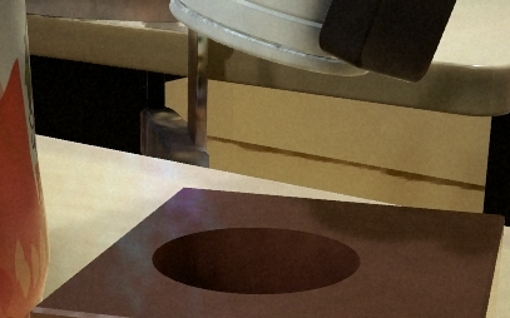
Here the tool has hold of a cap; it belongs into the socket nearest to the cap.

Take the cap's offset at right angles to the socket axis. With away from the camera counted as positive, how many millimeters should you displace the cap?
-6 mm

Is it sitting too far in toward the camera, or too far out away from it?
Too far out away from it

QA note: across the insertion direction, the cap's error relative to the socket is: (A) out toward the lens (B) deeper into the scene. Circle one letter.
B

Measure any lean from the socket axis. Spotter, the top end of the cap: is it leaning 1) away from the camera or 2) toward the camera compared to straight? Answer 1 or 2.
2

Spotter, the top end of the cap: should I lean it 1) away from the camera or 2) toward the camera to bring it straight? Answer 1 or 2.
1

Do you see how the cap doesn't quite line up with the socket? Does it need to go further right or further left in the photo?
It needs to go further left.

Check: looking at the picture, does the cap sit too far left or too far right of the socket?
Too far right

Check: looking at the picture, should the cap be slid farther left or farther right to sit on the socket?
Farther left

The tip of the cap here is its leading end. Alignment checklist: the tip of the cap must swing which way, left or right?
right

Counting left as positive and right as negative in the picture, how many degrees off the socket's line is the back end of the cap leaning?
-15°
